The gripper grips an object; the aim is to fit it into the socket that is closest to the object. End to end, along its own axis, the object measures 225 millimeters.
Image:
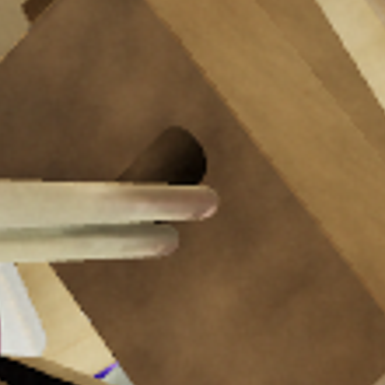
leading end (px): (188, 221)
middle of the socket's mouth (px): (156, 181)
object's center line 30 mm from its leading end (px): (57, 222)
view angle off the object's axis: 28°
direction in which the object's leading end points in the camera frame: [0.58, -0.02, 0.82]
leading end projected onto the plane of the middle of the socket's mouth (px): (217, 222)
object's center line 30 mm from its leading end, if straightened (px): (46, 213)
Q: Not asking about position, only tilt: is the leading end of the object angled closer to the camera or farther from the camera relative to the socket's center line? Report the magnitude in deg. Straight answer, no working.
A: farther, 3°
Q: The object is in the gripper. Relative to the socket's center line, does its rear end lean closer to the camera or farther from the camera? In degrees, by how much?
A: closer, 3°
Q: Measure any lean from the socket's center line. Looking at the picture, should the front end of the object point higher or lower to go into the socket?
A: lower
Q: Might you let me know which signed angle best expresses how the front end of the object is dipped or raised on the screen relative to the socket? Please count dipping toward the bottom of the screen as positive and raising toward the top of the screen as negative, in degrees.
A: -2°
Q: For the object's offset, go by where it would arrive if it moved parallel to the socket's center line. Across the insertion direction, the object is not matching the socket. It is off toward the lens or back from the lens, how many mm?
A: Toward the lens, 9 mm.
